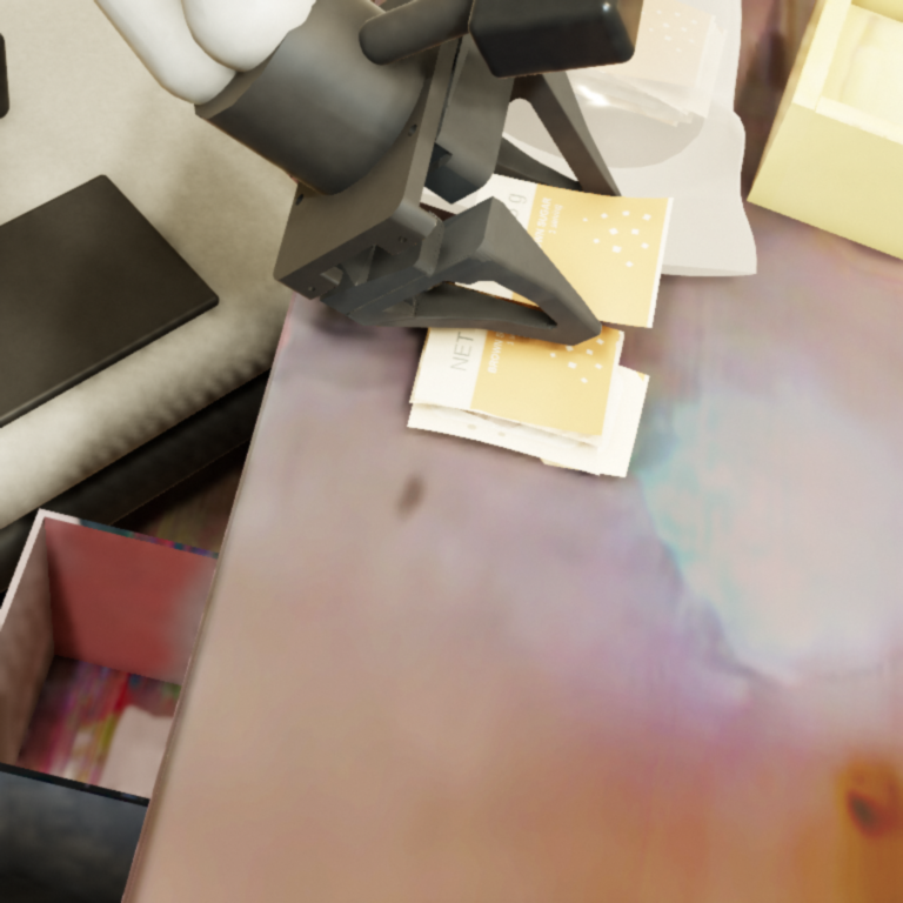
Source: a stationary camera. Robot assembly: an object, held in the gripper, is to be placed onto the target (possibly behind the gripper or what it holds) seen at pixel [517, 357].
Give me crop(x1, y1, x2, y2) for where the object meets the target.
crop(300, 160, 740, 600)
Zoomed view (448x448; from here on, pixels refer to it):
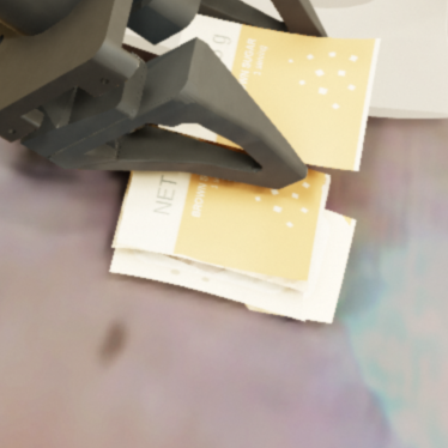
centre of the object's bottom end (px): (267, 101)
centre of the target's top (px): (221, 201)
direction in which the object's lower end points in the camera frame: [-0.08, 0.48, 0.87]
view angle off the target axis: 37°
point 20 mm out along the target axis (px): (233, 165)
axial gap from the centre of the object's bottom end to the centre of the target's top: 22 mm
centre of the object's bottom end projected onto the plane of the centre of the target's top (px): (254, 141)
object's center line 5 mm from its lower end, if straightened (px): (271, 91)

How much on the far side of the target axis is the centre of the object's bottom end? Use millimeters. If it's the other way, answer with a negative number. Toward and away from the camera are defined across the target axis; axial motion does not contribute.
28

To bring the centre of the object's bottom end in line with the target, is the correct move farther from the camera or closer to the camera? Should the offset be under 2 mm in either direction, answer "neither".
closer

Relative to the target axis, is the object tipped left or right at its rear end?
left

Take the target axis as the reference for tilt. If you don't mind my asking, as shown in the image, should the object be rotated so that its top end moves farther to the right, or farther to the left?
Its top end should move 3° farther to the right.

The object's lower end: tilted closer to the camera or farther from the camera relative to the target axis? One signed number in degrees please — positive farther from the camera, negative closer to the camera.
5

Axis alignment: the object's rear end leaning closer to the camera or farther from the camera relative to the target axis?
closer
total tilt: 6°
